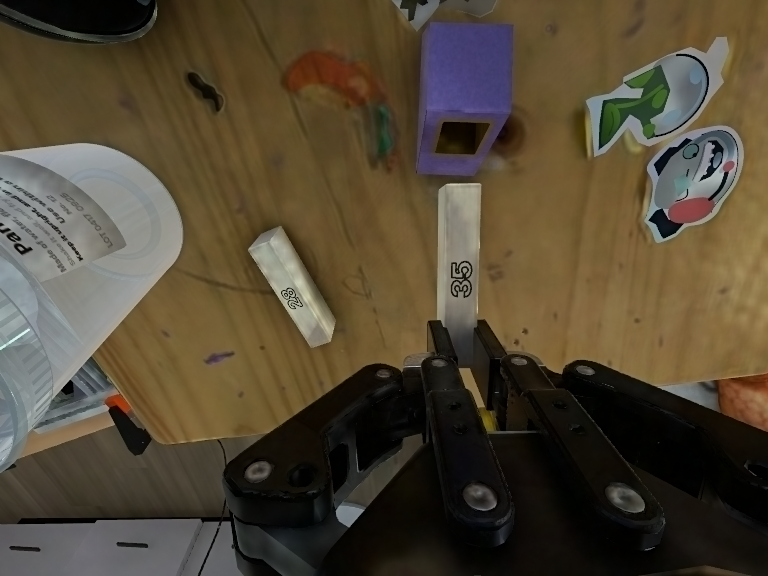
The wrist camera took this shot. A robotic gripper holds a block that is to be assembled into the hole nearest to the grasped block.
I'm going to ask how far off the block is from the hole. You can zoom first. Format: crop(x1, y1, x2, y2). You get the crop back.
crop(260, 0, 670, 410)
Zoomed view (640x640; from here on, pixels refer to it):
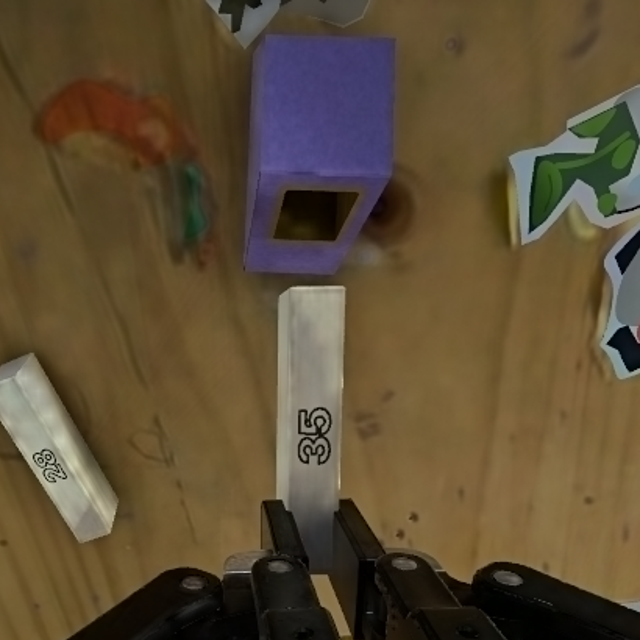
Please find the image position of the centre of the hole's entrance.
(312, 217)
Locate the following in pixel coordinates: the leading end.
(309, 290)
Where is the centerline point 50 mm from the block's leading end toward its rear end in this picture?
(306, 474)
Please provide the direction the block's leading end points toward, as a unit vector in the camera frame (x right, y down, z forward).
[-0.01, -0.99, -0.17]
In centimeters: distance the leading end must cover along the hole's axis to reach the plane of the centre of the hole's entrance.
1.8 cm
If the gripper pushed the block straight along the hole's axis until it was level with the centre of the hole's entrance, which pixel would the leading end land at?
(312, 224)
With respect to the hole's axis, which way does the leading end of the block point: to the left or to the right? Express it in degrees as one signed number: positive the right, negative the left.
-1
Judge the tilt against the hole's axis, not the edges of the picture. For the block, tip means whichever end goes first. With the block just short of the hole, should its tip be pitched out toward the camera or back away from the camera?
Back away from the camera
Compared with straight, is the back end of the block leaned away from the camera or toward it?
Away from the camera
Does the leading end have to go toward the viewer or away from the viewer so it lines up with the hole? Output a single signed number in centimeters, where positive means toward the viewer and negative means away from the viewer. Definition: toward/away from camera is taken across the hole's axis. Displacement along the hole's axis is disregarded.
+0.4
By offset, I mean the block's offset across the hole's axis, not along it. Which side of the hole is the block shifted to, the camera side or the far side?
The far side, 4 mm.
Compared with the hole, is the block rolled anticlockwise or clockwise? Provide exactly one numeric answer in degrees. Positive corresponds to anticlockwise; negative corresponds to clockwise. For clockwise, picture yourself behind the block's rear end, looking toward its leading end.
0
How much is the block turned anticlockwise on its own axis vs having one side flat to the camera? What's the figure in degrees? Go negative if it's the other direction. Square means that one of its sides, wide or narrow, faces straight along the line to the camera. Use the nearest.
-9
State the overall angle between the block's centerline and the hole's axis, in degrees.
14 degrees
